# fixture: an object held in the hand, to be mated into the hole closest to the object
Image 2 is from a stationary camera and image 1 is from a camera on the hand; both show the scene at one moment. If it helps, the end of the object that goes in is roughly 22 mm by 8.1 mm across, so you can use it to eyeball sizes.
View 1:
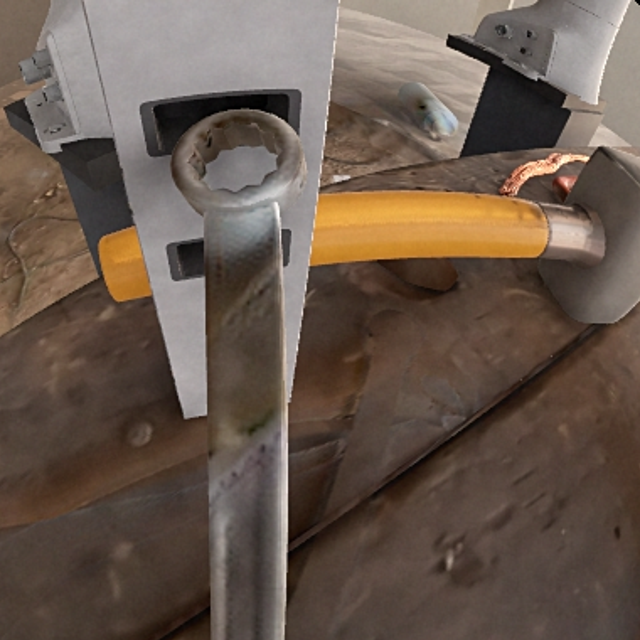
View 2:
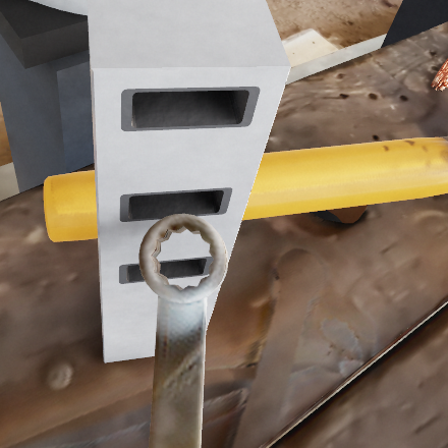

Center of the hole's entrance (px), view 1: (222, 120)
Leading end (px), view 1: (236, 120)
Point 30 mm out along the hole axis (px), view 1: (254, 196)
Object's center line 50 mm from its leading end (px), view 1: (237, 381)
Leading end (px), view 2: (186, 215)
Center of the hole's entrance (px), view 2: (176, 204)
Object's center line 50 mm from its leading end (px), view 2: (170, 425)
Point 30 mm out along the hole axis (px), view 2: (193, 312)
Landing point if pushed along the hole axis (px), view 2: (183, 200)
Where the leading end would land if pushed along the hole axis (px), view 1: (232, 112)
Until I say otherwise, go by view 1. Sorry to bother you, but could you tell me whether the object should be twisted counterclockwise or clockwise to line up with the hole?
Clockwise
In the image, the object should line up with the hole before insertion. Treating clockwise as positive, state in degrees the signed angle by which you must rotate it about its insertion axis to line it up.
+15°
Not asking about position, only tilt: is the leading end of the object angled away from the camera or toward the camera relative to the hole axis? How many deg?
Toward, 23°
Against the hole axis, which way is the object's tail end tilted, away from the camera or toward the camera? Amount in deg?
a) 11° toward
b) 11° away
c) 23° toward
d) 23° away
d
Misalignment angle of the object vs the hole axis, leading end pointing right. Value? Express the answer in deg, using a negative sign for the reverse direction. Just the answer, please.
+17
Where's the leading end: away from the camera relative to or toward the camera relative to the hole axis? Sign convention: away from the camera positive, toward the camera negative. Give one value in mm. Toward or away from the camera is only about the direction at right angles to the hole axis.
-1.0
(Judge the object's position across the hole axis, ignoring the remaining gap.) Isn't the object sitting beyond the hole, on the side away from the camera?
No
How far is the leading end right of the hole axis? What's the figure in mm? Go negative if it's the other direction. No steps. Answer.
+2.3
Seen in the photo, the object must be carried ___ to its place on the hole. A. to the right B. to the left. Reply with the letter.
B
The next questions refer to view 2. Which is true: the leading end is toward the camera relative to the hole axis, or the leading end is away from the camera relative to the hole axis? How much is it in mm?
Toward, 1.3 mm
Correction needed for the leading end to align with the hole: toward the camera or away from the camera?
Away
